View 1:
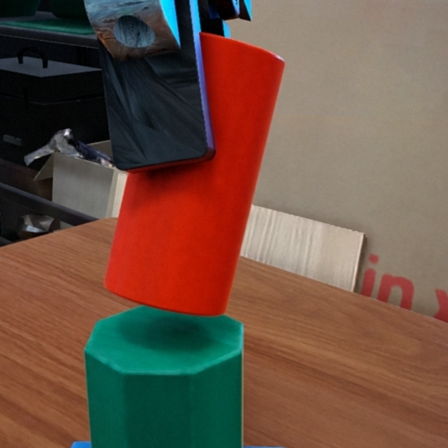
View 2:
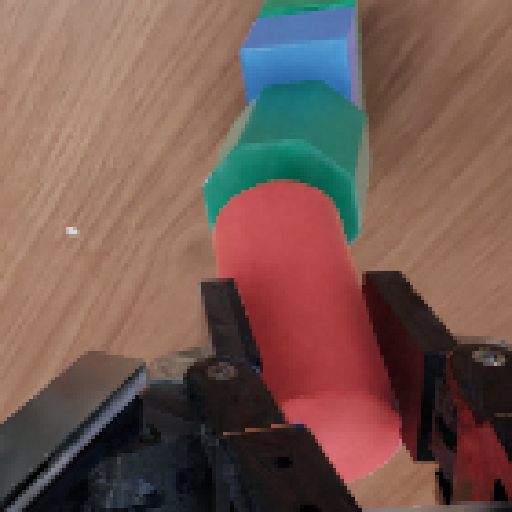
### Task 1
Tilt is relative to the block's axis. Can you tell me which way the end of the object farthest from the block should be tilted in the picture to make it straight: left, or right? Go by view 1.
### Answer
Left
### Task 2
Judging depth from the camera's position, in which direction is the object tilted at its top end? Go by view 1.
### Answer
Away from the camera's position
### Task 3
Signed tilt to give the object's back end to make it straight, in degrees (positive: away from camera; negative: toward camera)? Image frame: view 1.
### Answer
-13°
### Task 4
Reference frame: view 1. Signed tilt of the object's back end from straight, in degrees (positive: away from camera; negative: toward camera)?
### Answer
+13°
